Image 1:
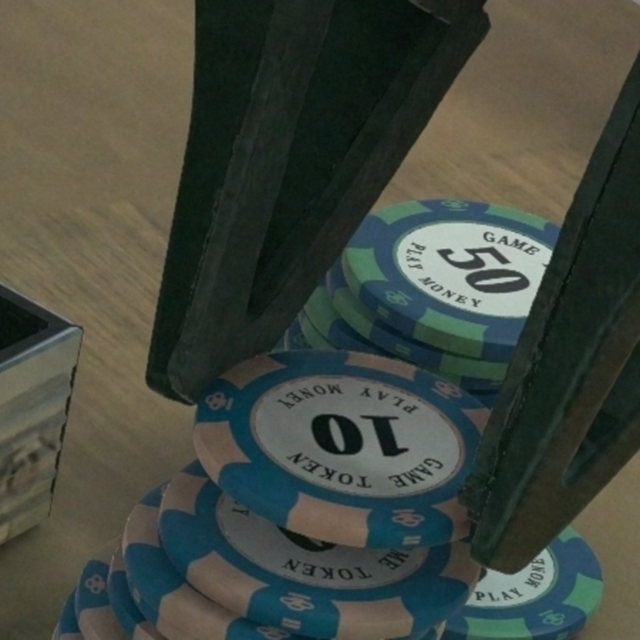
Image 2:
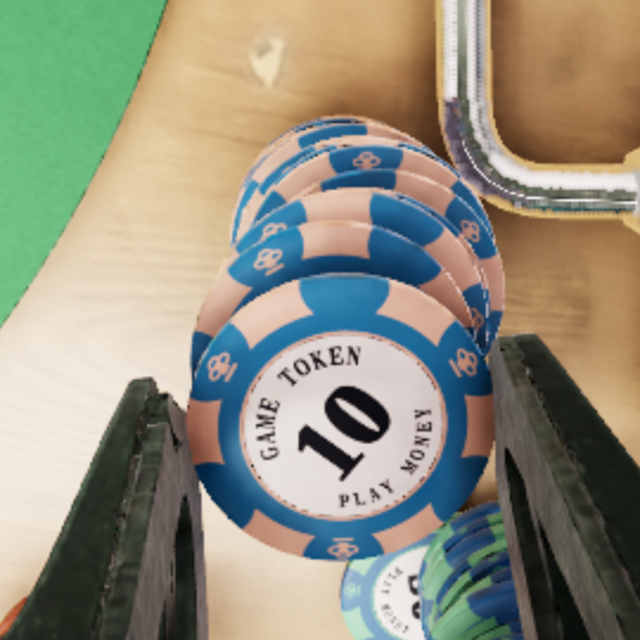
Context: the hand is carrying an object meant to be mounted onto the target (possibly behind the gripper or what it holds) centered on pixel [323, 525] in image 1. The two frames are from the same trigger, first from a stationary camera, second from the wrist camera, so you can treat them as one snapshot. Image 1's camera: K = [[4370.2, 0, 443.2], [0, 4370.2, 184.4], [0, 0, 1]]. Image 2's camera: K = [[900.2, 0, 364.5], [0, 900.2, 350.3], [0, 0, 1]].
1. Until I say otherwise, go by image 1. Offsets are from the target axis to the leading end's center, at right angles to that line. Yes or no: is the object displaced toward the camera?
No

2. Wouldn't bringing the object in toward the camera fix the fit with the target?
Yes

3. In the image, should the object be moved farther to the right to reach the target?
No
